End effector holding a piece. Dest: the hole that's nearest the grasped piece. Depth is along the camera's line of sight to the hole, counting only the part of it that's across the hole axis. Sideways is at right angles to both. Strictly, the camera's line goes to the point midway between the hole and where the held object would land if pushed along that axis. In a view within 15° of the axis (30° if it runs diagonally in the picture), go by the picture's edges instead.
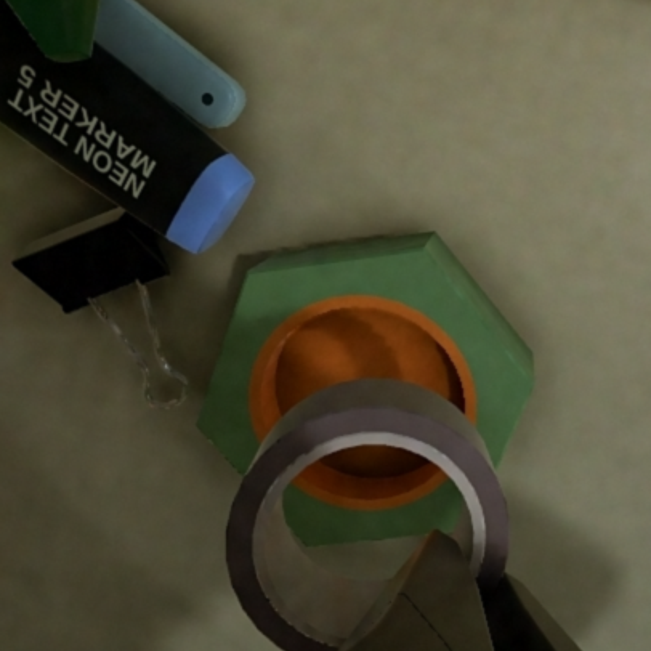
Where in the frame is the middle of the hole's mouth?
(362, 406)
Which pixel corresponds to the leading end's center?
(374, 496)
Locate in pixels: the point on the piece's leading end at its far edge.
(327, 605)
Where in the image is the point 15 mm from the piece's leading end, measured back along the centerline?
(371, 543)
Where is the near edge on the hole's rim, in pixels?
(402, 316)
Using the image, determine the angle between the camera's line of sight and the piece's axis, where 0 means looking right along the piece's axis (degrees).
23 degrees
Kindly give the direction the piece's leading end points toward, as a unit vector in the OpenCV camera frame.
[-0.13, -0.12, 0.98]
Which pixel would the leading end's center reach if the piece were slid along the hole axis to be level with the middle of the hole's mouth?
(409, 401)
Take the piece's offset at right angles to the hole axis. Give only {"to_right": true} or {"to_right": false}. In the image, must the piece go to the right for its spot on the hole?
{"to_right": false}
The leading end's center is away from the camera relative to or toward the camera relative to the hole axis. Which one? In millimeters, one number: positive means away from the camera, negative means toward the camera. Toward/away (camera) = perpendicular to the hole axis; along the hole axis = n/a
-5
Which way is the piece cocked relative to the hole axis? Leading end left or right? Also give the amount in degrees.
left, 6 degrees
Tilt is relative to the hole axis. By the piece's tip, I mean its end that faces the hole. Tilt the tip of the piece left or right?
Right
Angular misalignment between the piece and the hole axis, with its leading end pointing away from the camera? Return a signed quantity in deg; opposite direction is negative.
+9
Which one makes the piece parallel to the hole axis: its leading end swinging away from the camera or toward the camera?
toward
